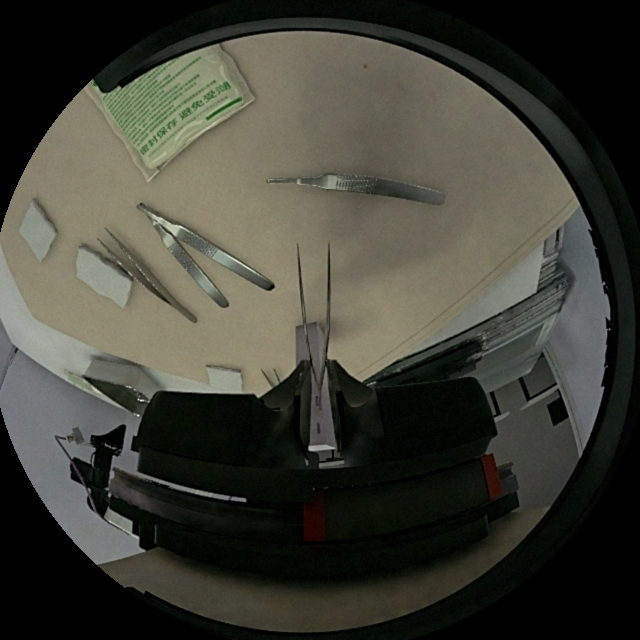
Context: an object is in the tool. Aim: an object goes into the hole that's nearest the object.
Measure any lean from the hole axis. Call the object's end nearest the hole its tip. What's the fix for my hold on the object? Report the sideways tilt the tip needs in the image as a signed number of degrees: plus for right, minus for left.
15°
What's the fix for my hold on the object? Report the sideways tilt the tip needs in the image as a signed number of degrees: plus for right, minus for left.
15°
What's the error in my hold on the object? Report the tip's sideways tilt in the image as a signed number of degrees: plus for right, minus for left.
-15°
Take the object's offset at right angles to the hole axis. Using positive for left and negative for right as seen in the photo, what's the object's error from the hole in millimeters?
-3.4 mm
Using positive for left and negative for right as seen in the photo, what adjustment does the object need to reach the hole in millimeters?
+3.4 mm
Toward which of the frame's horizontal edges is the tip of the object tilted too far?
Toward the bottom edge
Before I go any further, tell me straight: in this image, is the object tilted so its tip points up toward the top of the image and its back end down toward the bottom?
No
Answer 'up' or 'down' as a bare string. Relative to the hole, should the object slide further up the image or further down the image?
up
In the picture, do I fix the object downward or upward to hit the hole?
Fix it upward in the picture.
